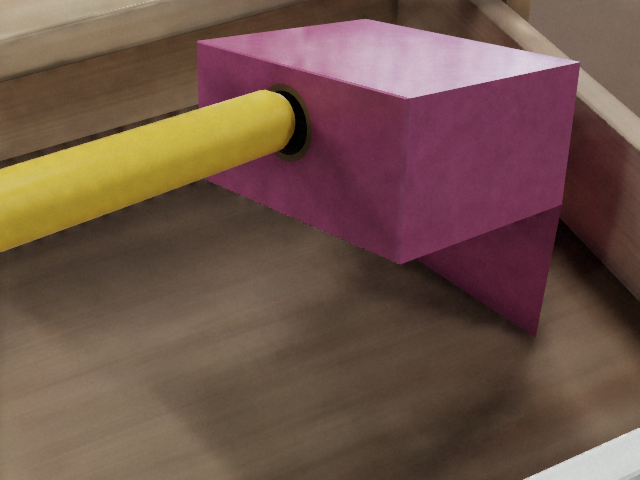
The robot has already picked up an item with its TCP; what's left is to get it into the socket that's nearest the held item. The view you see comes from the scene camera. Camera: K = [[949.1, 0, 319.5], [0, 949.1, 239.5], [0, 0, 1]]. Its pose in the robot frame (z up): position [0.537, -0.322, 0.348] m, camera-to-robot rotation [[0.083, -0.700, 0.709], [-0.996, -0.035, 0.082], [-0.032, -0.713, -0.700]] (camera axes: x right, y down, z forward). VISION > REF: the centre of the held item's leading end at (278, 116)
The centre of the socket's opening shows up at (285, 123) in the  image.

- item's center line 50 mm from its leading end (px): (97, 178)
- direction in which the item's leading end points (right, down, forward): [0.71, -0.33, 0.63]
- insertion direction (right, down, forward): [0.74, -0.24, 0.63]
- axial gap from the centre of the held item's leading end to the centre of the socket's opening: 1 mm
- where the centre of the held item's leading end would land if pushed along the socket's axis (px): (282, 116)
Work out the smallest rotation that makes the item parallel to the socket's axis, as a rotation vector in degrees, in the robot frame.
[2, 4, -4]
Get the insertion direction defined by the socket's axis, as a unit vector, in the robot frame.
[0.67, -0.68, -0.29]
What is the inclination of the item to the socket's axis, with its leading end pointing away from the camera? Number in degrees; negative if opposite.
+1
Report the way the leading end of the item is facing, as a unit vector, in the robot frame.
[0.73, -0.64, -0.23]
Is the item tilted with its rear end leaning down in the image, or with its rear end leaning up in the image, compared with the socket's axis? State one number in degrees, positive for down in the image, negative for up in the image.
+5
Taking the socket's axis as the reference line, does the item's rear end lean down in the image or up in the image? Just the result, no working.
down
